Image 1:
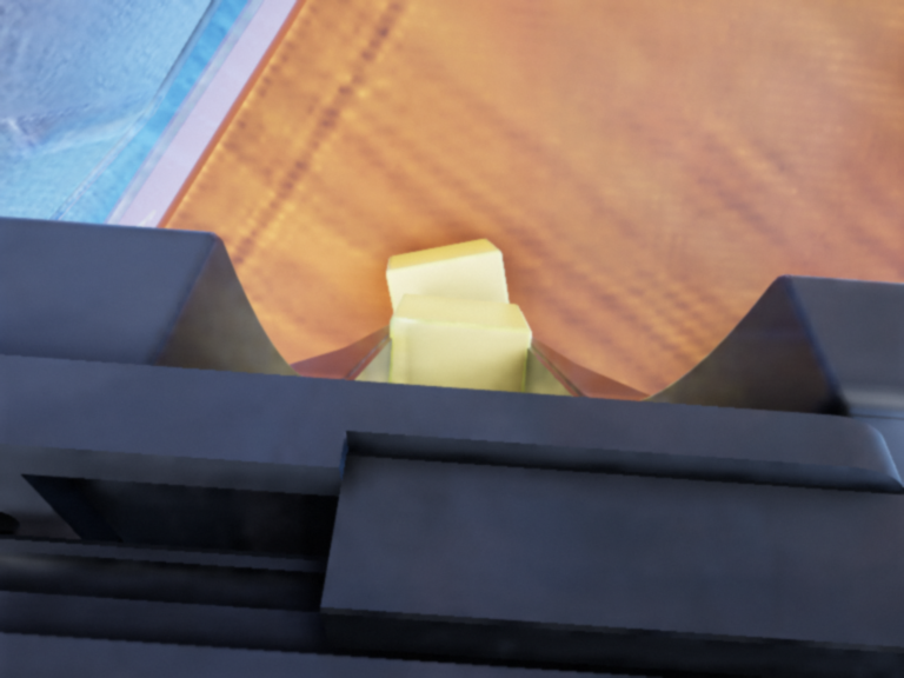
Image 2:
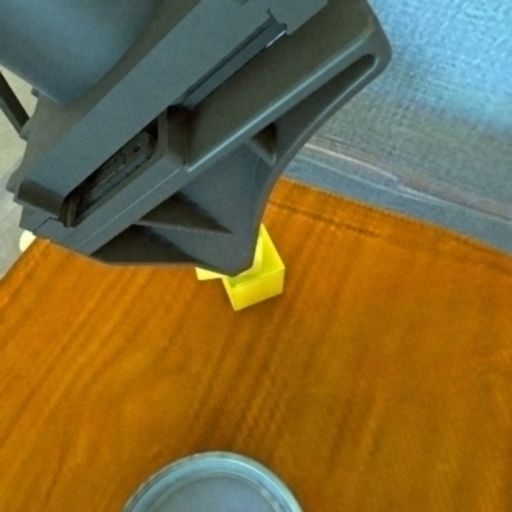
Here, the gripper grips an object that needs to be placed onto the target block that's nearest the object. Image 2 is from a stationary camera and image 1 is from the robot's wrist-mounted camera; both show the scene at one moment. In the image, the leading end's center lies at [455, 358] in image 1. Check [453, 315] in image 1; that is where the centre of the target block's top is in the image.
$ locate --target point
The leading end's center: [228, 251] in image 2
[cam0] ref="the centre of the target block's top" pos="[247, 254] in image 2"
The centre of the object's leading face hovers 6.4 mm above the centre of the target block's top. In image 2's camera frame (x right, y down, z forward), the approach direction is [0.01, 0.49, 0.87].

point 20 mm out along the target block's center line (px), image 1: [459, 334]
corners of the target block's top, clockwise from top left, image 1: [384, 270], [501, 248], [518, 358], [406, 379]
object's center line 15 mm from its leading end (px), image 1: [455, 375]
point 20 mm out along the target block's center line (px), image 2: [246, 232]
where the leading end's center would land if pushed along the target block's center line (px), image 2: [229, 258]
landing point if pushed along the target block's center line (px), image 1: [453, 351]
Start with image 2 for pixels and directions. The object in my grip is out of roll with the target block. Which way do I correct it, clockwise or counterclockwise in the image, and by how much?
Counterclockwise, by 15°.
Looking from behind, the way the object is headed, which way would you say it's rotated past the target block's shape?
Clockwise.
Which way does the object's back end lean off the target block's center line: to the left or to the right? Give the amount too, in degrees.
1° right
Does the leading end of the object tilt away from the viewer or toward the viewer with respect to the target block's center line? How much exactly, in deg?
4° toward
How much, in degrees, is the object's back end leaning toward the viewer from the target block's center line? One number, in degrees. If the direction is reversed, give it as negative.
-4
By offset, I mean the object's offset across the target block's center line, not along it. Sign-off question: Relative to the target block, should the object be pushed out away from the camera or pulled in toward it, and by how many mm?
Out away from the camera, 1 mm
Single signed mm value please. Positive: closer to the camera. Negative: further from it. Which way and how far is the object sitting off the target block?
1
